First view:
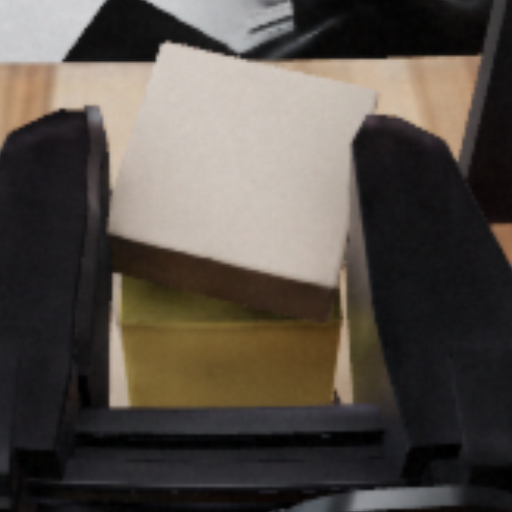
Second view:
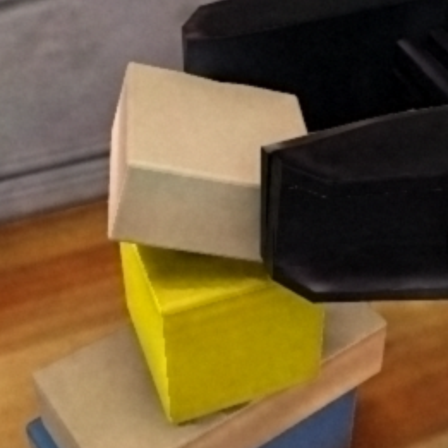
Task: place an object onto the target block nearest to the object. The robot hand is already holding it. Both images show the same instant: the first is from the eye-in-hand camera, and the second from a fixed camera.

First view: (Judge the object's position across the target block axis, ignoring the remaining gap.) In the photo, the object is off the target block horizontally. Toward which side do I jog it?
The left side
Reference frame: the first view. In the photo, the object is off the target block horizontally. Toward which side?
The right side
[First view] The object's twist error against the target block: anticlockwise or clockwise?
The twist error is clockwise.
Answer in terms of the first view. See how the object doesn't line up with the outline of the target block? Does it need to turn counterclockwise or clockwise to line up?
counterclockwise
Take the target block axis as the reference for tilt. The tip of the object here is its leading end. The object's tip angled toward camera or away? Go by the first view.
away
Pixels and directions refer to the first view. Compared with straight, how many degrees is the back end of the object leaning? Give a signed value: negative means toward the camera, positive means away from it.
-17°
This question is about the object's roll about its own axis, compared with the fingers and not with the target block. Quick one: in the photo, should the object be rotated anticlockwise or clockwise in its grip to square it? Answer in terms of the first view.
It should be rotated anticlockwise in its grip.
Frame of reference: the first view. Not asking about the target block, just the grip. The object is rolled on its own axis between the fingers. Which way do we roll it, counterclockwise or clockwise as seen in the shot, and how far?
Counterclockwise, 14°
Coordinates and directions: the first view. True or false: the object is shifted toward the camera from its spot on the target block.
False
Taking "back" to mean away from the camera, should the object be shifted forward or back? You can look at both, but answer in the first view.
forward
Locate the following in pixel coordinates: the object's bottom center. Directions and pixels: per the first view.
(241, 204)
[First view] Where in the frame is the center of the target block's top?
(228, 241)
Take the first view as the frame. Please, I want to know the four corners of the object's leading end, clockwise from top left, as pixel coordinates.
(165, 90), (368, 137), (327, 326), (105, 272)
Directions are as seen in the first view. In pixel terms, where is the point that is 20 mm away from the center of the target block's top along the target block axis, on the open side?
(230, 142)
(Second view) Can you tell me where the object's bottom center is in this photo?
(199, 197)
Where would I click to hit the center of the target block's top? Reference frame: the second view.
(216, 225)
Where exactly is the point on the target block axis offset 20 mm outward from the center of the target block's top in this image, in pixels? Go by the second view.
(213, 127)
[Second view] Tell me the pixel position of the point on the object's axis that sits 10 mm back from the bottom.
(215, 146)
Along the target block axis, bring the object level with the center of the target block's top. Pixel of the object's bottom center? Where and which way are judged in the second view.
(200, 222)
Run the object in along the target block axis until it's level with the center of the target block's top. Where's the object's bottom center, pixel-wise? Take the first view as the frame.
(240, 229)
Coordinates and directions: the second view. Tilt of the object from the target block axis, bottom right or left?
left
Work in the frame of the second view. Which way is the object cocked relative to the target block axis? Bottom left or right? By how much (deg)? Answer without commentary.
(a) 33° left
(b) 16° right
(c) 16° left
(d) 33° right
c
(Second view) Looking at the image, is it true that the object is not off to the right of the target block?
Yes
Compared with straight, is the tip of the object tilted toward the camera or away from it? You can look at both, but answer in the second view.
The tip is tilted 5° toward the camera.
